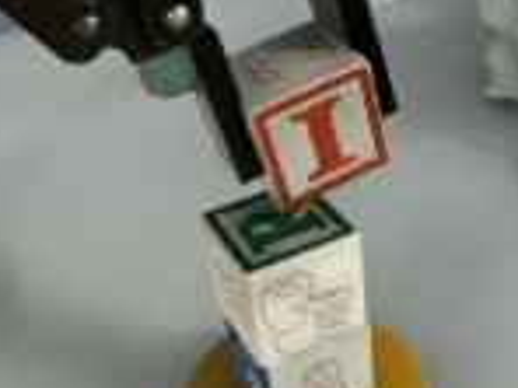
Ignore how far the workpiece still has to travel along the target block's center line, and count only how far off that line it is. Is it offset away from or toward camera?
Away

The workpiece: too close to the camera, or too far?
Too far

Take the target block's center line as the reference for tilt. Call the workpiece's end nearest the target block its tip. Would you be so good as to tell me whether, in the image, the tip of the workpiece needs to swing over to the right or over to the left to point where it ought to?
It needs to swing 10° over to the left.

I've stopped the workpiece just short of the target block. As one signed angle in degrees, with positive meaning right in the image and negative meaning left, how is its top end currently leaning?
-10°

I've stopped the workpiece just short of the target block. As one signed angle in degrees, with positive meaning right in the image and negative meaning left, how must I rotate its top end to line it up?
10°

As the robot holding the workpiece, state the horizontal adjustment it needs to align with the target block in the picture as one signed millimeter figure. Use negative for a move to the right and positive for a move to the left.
+11 mm

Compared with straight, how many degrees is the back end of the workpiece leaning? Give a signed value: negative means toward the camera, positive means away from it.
-6°

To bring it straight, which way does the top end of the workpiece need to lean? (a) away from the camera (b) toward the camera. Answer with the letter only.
a
